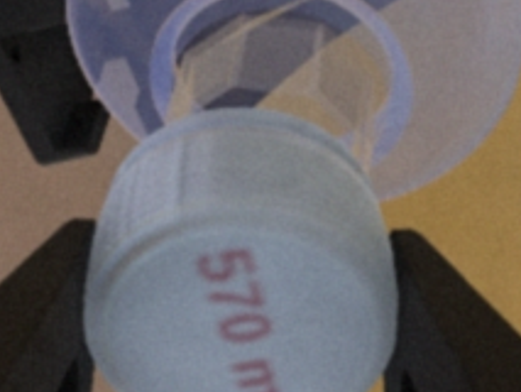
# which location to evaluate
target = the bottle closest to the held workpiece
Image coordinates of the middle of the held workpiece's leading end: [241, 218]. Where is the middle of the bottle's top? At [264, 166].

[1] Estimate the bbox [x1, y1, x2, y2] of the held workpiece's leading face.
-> [106, 104, 378, 318]

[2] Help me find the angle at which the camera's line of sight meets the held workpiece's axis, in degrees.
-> 40°

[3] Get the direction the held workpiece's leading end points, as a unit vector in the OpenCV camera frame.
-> [0.02, -0.46, 0.89]

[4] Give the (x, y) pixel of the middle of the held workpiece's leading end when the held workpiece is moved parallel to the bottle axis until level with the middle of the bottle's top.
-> [250, 166]

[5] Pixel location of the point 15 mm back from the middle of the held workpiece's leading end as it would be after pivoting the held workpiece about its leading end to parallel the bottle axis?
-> [224, 315]

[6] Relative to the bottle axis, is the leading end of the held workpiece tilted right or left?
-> Left

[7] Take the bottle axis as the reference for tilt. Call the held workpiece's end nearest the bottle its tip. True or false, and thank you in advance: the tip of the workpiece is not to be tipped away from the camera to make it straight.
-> True

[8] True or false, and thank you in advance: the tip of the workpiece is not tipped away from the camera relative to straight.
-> False
